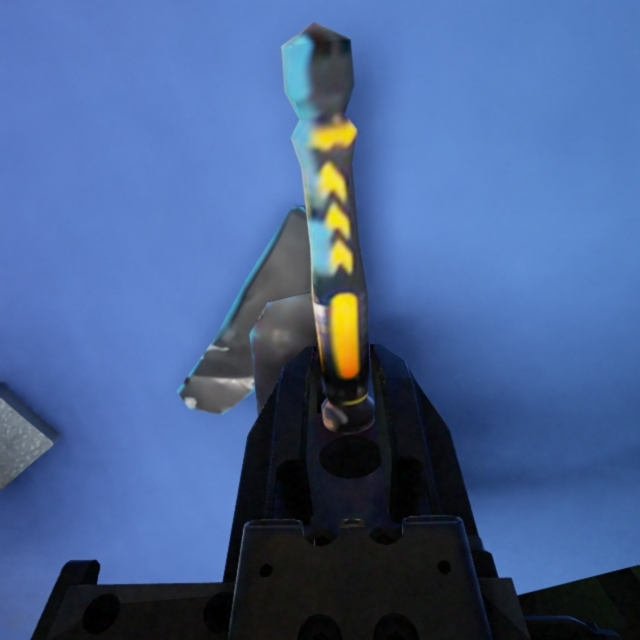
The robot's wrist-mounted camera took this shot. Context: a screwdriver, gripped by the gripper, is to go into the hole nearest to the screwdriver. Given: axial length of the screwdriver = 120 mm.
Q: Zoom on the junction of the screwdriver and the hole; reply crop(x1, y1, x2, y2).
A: crop(240, 250, 500, 510)
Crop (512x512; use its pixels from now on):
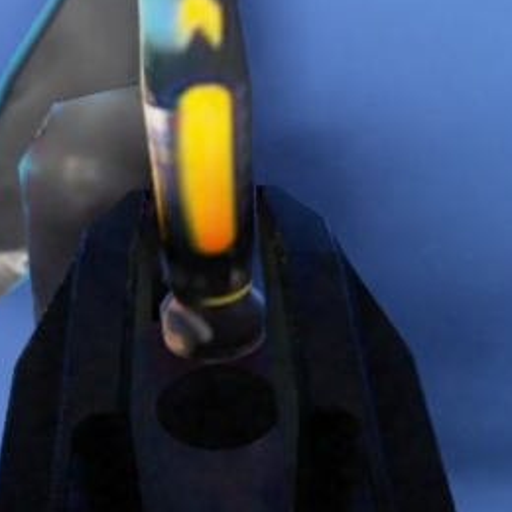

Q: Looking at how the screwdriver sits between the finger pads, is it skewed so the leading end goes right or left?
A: Right

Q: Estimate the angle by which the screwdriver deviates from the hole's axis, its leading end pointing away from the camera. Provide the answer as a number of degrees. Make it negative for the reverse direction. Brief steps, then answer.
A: Leading end at (214, 333)
50 mm back along its center line: (195, 108)
If it were straight, that would be at (200, 107)
The difference has a component of 0.5 px toward the camera
At about 3.73 px/mm, that's 0.5 / 3.73 = 0.1 mm
Its back end leans asin(0.1 / 50) = 0° that way
=> 0

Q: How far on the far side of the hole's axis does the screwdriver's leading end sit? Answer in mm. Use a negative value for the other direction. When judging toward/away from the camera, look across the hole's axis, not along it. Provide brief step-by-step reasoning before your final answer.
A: Leading end at (214, 333), hole at (218, 405)
Gap along the axis ≈ 6.8 mm
Pushed straight in, it lands at (215, 357)
Its miss has a component of 47.9 px away from the camera
Scale that way ≈ 4.45 px/mm
Offset = 47.9 / 4.45 = 10.8 mm
=> +10.8
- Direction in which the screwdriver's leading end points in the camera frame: [0.10, 0.81, 0.59]
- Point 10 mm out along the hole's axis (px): (216, 368)
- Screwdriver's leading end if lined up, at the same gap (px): (217, 381)
